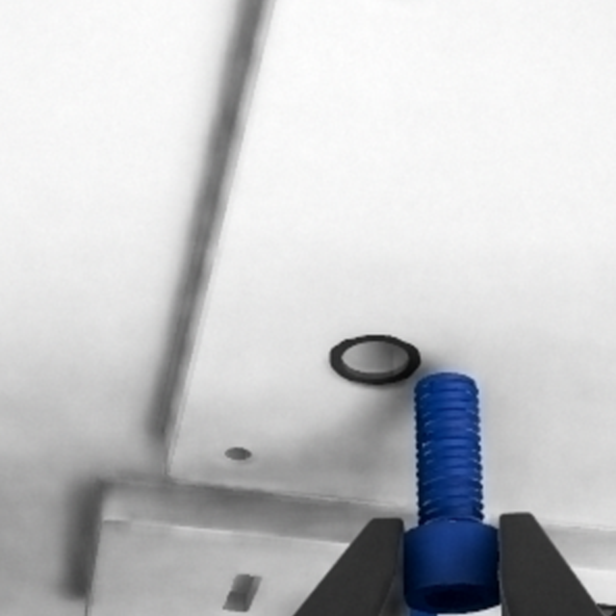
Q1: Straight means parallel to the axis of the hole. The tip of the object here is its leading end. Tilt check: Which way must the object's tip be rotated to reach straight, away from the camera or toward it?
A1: The tip must be rotated 6° away from the camera.
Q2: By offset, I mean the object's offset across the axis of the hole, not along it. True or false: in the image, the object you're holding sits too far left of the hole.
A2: False
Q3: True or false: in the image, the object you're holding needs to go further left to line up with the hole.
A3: True
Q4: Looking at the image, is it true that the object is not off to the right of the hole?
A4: No
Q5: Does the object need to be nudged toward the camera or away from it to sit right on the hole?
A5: Away from it
